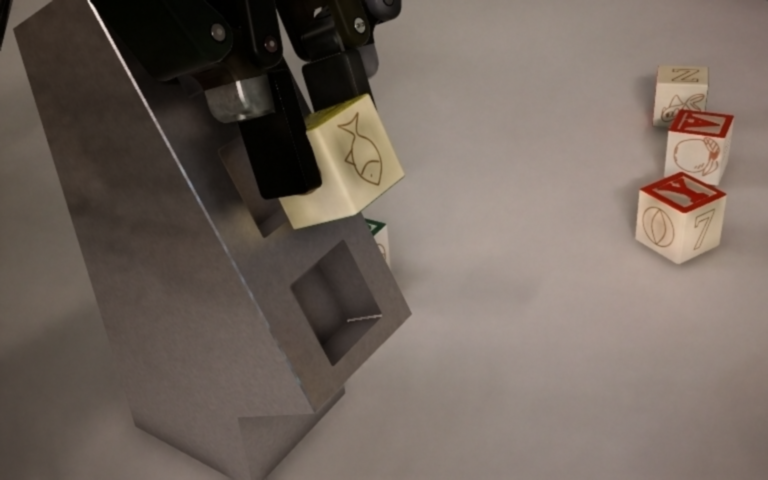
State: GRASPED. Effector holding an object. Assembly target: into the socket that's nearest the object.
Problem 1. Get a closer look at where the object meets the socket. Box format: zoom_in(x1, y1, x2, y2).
zoom_in(110, 40, 400, 330)
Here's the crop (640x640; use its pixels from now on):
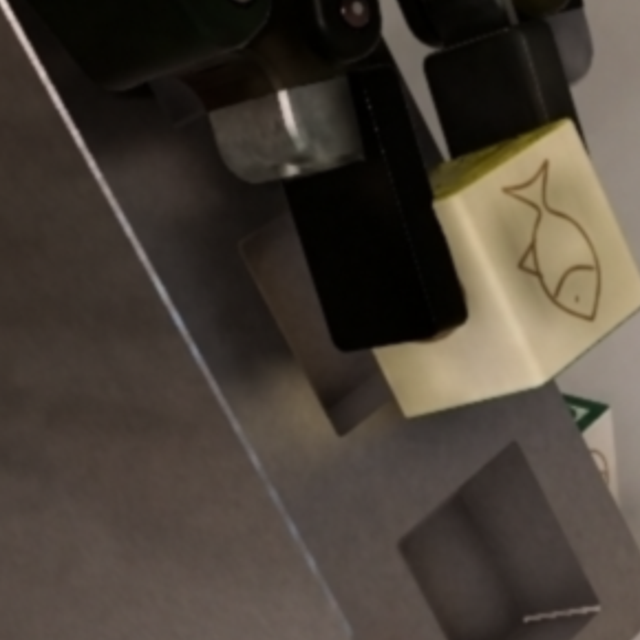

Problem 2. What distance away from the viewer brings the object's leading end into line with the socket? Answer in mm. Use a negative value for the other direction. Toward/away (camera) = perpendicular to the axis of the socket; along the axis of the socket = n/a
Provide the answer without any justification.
-11.2

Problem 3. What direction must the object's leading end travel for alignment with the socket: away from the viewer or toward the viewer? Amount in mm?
toward, 11.2 mm

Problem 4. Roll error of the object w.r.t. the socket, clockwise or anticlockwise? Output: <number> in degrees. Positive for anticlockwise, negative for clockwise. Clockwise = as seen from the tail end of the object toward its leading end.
-1

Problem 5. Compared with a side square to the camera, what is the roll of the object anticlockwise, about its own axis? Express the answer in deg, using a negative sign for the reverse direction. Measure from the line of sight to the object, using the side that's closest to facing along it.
12

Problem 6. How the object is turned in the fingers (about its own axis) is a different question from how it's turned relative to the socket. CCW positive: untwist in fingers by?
-8°

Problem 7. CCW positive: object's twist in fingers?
+8°
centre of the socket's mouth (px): (356, 294)
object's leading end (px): (421, 290)
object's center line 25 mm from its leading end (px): (534, 257)
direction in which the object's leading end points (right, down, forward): [-0.72, 0.14, 0.68]
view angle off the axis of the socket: 42°
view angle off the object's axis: 43°
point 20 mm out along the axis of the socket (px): (445, 265)
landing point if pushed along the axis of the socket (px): (412, 293)
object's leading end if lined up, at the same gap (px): (364, 291)
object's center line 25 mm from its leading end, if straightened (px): (535, 253)
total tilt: 1°
